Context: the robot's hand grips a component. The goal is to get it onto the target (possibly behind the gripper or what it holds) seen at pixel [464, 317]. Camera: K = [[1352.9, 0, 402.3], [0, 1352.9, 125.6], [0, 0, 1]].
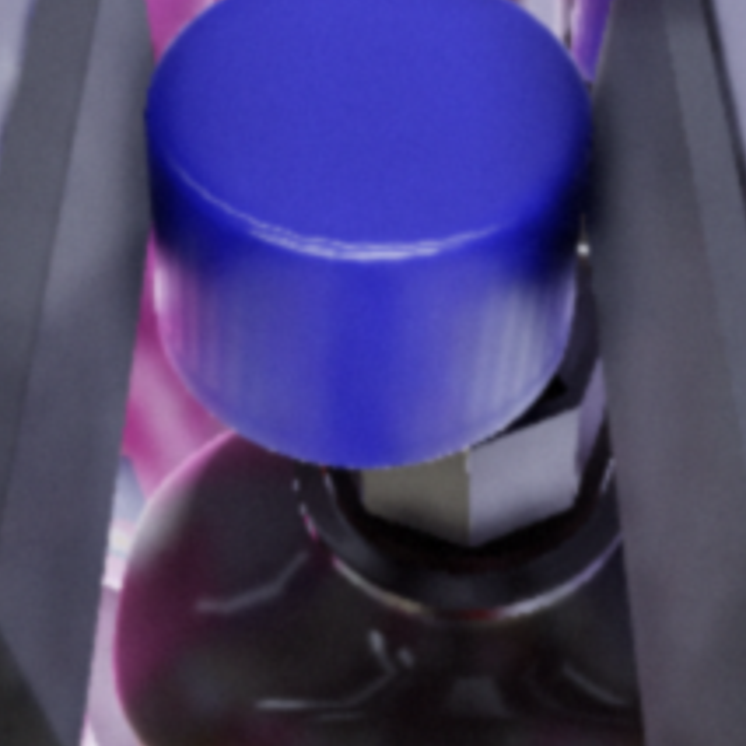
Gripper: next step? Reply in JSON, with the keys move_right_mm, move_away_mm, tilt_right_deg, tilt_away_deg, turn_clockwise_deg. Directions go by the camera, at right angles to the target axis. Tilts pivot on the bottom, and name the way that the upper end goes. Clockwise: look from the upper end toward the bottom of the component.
{"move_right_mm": 7.1, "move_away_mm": 5.3, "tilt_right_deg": -5, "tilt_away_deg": -1, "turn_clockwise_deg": 0}
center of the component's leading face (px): [365, 292]
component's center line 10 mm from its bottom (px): [368, 191]
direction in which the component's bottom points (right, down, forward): [-0.04, 0.73, 0.68]
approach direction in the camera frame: [0.04, 0.71, 0.70]
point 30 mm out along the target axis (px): [459, 21]
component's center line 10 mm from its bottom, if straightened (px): [355, 194]
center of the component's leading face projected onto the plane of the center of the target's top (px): [373, 378]
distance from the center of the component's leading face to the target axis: 8.9 mm
